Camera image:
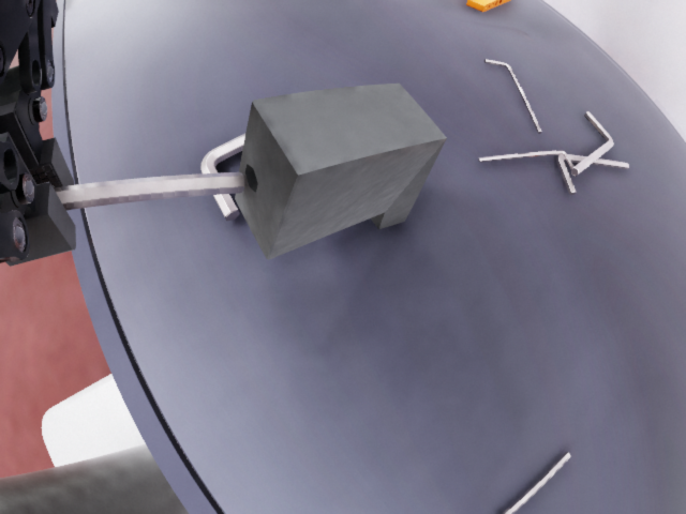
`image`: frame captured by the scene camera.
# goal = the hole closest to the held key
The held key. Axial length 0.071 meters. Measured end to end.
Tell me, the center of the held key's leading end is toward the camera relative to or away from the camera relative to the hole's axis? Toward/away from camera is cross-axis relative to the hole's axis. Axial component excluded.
Away
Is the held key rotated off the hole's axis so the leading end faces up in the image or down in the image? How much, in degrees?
Down, 14°
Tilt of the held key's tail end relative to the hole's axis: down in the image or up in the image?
Up
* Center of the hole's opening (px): (251, 178)
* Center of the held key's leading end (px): (242, 182)
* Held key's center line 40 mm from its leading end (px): (81, 196)
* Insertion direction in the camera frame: [0.79, -0.36, 0.50]
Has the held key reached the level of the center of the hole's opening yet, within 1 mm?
Yes
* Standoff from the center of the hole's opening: 0.08 cm
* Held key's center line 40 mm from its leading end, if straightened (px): (90, 237)
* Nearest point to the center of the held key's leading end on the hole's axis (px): (248, 179)
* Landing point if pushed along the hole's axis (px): (245, 181)
